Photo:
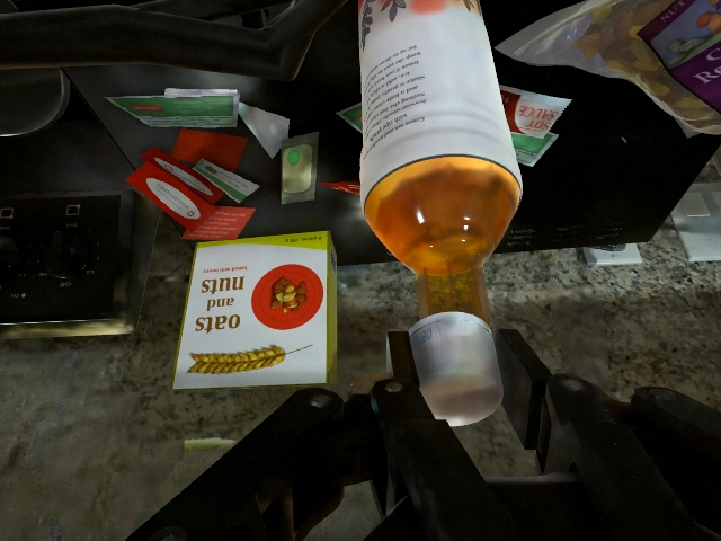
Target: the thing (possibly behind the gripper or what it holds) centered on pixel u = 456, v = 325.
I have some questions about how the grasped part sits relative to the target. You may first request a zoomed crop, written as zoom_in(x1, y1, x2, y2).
zoom_in(370, 250, 540, 420)
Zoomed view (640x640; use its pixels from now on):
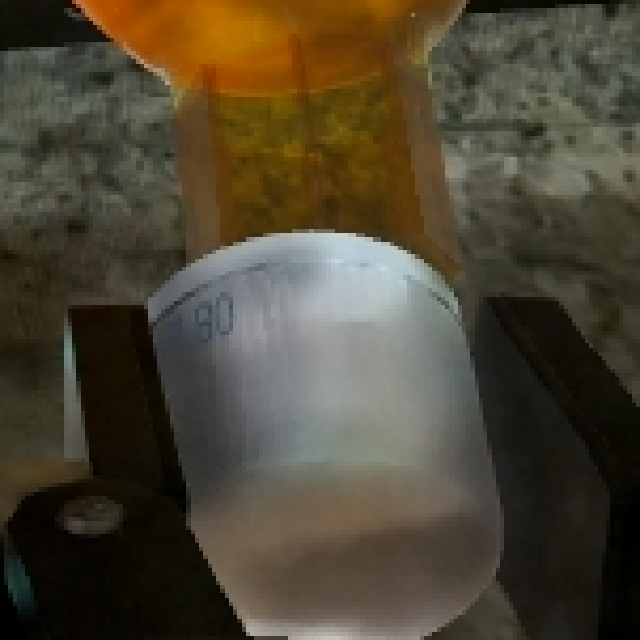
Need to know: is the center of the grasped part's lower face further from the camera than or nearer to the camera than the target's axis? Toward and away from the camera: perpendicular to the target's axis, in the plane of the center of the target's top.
Nearer
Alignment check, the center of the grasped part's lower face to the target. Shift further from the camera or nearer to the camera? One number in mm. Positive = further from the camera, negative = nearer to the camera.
4
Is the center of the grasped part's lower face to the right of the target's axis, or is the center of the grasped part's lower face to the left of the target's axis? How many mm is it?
Left, 4 mm
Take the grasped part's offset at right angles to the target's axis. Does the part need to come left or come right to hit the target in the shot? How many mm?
Right, 4 mm
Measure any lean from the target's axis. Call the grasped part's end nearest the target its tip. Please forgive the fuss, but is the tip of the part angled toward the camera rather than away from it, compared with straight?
No
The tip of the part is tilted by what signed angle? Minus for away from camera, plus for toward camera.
-19°
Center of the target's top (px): (325, 284)
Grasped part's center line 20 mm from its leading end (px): (321, 526)
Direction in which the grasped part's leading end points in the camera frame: [0.02, -0.65, 0.76]
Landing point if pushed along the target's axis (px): (284, 274)
